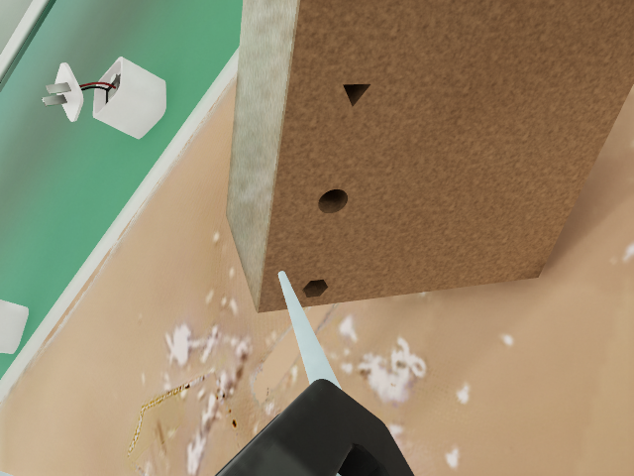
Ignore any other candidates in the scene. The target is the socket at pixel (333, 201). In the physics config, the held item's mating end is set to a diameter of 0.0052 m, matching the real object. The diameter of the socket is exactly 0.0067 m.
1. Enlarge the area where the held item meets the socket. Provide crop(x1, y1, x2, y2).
crop(80, 120, 390, 430)
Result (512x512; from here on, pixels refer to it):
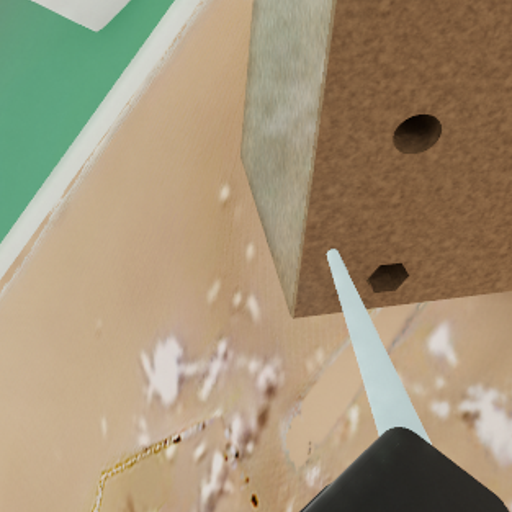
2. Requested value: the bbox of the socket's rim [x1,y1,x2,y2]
[392, 114, 441, 154]
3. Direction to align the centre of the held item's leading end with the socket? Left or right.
right
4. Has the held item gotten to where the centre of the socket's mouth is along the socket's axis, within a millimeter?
no
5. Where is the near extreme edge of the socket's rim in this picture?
[411, 116]
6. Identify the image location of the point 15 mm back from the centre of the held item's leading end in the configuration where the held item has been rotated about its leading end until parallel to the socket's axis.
[366, 346]
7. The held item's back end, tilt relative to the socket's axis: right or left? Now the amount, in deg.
1° right
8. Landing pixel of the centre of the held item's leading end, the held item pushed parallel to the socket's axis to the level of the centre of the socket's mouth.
[303, 176]
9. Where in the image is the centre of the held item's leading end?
[332, 253]
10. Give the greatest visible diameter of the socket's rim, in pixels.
52
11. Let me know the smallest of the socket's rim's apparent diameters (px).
37
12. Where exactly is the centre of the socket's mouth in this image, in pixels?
[417, 134]
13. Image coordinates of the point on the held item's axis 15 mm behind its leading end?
[367, 345]
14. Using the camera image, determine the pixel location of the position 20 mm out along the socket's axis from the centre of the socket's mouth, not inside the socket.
[469, 240]
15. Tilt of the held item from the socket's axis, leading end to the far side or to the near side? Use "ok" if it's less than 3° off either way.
ok
